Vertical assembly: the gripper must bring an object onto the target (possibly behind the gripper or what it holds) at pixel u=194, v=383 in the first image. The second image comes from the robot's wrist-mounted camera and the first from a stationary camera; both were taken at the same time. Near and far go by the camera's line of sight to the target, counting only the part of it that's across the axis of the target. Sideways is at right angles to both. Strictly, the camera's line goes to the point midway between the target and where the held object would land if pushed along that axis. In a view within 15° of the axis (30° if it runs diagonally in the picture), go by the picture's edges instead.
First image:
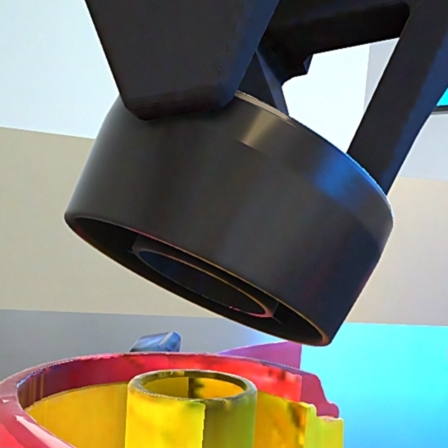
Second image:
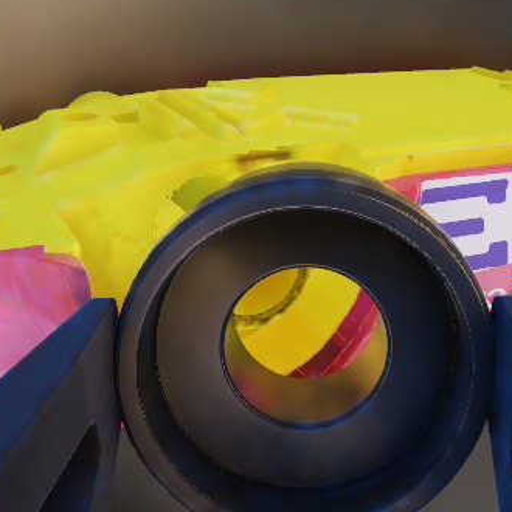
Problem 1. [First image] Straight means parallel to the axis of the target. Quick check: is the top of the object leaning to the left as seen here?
No.

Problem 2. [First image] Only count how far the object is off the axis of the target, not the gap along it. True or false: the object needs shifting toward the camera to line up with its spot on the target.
False

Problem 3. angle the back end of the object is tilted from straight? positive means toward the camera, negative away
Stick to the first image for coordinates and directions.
-18°
